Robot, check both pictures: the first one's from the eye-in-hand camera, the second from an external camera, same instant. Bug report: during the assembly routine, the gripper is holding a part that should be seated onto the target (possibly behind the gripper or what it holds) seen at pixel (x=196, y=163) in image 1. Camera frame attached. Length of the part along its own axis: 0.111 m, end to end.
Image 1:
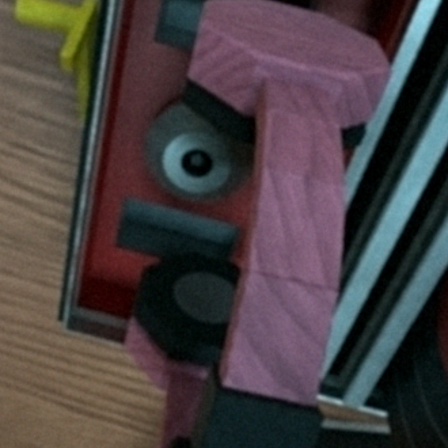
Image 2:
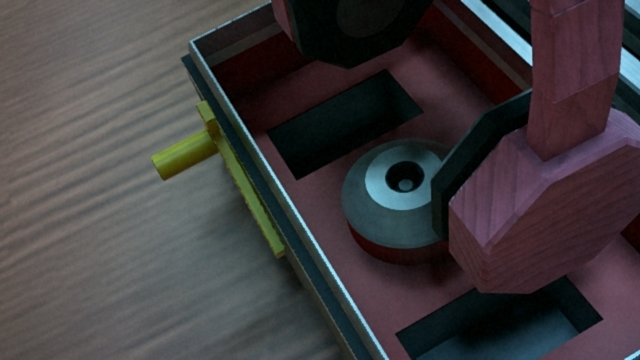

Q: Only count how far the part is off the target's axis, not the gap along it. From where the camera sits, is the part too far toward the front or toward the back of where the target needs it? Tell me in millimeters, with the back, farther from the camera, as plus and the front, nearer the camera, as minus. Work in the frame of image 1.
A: -2.6 mm

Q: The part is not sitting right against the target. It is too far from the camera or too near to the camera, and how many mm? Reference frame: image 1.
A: Too near to the camera, by 2.6 mm.

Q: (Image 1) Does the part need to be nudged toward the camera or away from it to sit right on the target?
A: Away from it

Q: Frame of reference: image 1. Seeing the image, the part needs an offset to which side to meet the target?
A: The left

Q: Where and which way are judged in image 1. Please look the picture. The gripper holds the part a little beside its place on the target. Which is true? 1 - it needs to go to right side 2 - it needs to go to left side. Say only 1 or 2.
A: 2

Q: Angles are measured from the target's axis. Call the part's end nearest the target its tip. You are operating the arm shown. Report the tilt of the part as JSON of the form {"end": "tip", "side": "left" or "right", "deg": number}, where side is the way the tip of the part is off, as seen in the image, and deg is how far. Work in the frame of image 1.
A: {"end": "tip", "side": "left", "deg": 3}

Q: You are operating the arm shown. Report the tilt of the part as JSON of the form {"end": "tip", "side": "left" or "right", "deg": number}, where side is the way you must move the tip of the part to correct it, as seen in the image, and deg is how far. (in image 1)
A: {"end": "tip", "side": "right", "deg": 3}
